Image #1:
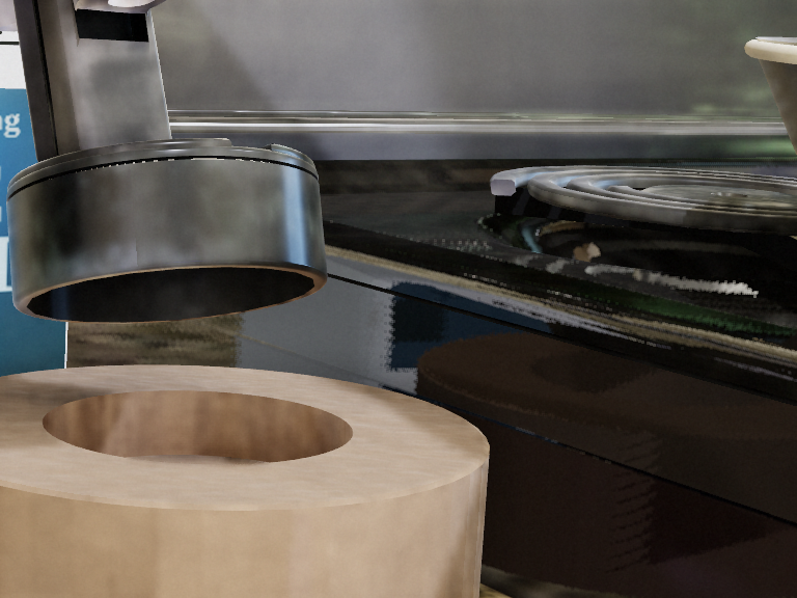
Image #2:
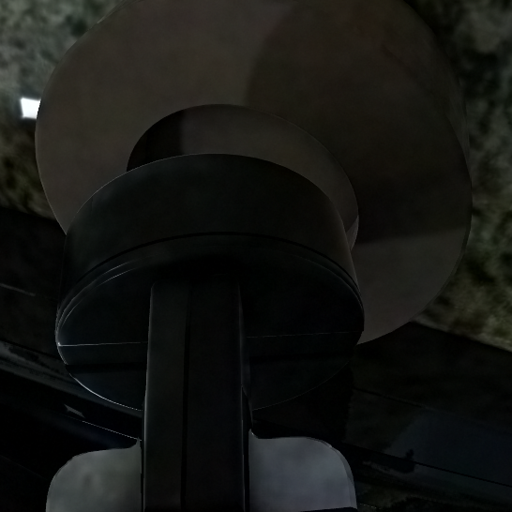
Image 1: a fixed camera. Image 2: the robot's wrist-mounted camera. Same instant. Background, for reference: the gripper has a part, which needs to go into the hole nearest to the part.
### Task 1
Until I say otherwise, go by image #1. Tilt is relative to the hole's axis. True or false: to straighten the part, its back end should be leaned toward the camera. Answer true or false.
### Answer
true
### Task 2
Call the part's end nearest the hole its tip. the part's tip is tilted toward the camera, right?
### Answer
yes
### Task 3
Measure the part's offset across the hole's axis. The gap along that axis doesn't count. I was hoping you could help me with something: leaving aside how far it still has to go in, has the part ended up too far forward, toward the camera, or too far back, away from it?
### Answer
forward
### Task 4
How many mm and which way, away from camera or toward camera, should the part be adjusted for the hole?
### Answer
4.7 mm away from the camera.
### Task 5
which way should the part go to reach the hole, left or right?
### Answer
right
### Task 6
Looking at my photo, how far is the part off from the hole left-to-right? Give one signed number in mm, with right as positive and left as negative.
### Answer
-5.8 mm
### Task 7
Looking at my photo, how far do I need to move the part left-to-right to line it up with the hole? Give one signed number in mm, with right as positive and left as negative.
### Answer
+5.8 mm
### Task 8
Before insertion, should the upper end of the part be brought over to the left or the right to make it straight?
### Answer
right
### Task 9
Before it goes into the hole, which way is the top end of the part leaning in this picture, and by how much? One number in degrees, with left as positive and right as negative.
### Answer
7°
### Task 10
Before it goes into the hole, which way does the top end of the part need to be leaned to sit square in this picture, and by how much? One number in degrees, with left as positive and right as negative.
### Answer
-7°
